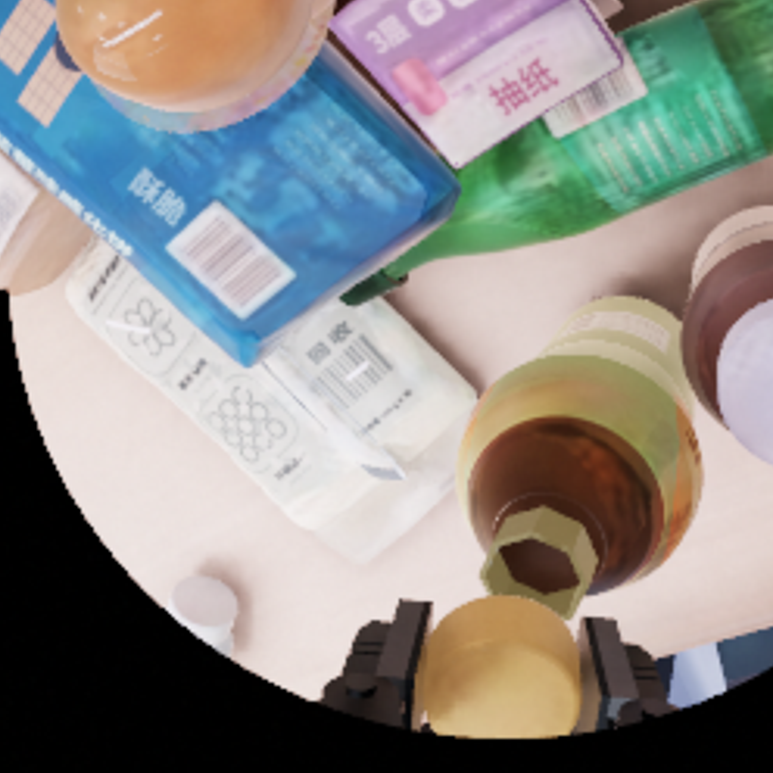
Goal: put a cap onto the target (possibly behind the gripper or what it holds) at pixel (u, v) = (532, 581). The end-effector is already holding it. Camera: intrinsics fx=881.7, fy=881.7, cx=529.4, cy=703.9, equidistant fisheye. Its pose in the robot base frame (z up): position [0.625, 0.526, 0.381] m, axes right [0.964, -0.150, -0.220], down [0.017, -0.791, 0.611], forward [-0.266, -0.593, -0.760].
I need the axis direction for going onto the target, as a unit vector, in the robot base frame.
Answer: [0.00, 0.00, -1.00]
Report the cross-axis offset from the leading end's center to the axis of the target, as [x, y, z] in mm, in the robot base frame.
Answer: [0.4, 1.6, 0.0]
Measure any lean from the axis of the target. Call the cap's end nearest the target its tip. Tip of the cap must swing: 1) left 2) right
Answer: 2
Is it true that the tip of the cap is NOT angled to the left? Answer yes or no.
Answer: no
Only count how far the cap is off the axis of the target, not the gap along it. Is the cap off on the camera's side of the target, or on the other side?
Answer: the other side
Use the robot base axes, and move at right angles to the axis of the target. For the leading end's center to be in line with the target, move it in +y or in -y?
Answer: +y
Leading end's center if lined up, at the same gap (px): (502, 650)
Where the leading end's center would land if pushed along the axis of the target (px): (532, 587)
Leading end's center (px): (502, 656)
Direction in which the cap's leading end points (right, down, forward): [-0.01, -0.63, 0.78]
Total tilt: 13.4°
